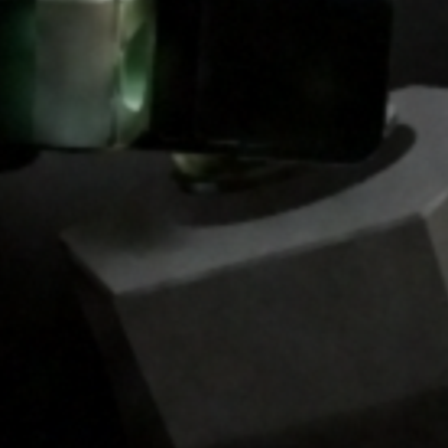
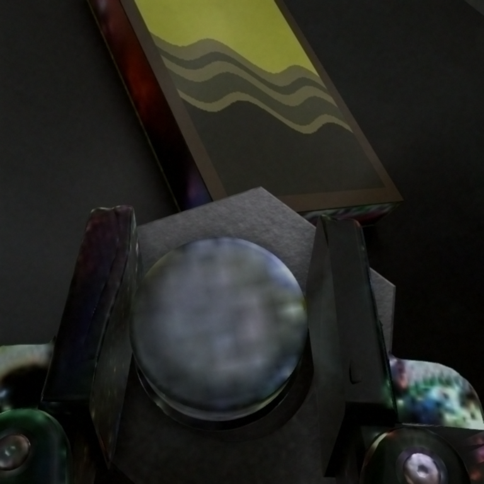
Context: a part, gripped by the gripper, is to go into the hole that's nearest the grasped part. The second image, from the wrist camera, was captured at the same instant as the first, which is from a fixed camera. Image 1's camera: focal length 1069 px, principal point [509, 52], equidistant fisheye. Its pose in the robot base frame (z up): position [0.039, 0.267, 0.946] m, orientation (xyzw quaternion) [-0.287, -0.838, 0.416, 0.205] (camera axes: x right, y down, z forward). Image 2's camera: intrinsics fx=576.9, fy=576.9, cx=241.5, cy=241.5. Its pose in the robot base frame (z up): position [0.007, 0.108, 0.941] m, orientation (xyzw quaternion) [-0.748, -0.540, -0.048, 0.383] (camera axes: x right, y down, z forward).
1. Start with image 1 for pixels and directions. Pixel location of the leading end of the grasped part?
[285, 153]

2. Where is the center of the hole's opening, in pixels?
[290, 171]

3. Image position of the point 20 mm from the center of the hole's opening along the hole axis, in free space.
[244, 27]

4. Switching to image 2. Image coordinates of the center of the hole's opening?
[233, 345]

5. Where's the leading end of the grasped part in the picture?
[218, 343]

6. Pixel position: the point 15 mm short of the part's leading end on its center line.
[218, 322]

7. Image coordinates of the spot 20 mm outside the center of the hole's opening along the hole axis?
[236, 320]

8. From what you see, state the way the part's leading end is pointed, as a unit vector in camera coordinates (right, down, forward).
[-0.03, 0.39, 0.92]

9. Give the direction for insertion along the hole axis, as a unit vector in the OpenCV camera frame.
[-0.03, 0.37, 0.93]

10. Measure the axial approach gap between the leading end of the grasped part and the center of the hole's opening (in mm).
2 mm

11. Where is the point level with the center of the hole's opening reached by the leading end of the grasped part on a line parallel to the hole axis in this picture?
[218, 345]

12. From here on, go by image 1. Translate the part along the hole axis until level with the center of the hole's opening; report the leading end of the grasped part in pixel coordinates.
[289, 165]

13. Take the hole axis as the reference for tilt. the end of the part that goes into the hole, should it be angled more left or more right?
right

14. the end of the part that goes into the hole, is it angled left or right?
left

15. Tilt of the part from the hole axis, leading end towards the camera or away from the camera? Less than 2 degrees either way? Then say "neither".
neither

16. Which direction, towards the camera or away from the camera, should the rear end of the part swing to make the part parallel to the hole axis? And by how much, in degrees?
0 degrees

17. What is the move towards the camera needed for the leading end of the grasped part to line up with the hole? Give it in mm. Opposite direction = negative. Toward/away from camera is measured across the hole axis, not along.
3

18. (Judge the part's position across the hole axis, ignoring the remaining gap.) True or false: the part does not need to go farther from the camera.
True
